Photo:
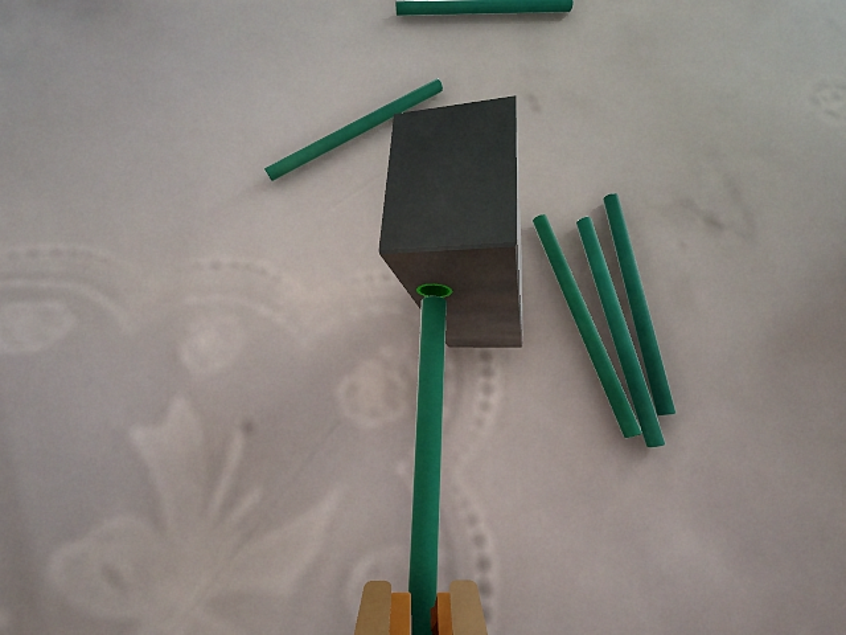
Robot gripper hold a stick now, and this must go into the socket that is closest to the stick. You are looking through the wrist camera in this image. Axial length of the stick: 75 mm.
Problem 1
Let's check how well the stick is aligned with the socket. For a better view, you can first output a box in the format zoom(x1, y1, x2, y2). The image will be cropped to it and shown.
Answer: zoom(370, 230, 570, 430)
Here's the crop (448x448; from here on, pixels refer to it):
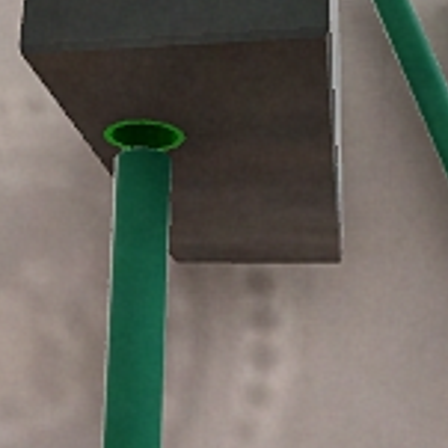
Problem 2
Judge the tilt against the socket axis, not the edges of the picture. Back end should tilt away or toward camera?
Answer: toward
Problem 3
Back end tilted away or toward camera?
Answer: away
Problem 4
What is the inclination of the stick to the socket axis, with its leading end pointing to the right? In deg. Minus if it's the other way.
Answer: -1
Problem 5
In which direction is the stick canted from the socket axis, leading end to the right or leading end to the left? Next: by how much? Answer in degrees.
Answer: 1° left
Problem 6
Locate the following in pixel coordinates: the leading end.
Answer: [143, 154]
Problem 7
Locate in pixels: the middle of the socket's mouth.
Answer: [144, 136]
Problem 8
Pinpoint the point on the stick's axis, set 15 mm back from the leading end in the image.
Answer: [136, 321]
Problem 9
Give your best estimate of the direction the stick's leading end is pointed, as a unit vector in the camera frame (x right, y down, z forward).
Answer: [0.04, -0.97, 0.23]
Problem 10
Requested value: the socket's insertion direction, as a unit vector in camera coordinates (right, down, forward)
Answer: [0.07, -0.95, 0.31]
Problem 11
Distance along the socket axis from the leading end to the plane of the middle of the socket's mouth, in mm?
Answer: 1.9 mm
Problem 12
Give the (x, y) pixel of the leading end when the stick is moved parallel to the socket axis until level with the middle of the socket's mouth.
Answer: [144, 134]
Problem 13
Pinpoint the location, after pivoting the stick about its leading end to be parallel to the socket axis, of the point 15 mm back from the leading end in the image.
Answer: [133, 319]
